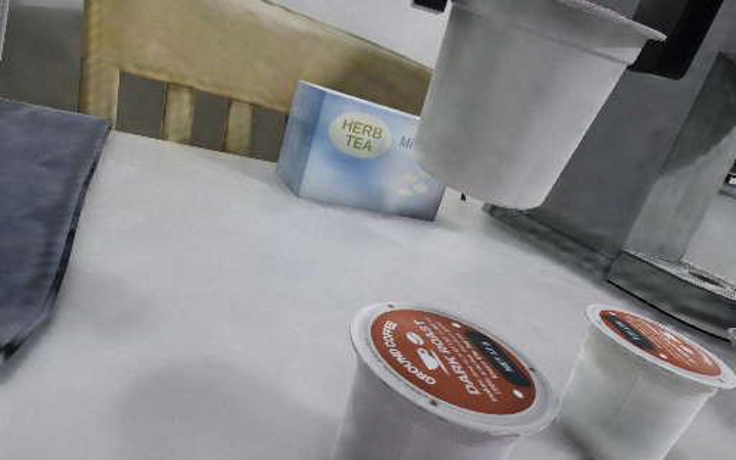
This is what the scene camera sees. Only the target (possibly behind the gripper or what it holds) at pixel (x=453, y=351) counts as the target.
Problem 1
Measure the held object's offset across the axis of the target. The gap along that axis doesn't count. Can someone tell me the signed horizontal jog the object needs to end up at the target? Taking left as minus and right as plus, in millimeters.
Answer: +11.1 mm
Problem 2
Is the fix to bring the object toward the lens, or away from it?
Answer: Toward the lens, 24.5 mm.
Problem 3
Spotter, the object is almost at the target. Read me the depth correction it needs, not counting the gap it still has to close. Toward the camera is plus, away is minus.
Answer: +24.5 mm
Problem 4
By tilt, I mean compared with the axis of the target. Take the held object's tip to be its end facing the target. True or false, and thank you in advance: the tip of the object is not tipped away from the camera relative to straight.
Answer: False
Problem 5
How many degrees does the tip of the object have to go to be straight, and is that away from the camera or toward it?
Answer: 10°, toward the camera
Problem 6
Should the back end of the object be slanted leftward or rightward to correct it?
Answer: It should be slanted leftward.
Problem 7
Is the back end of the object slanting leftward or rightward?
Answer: It slants rightward.
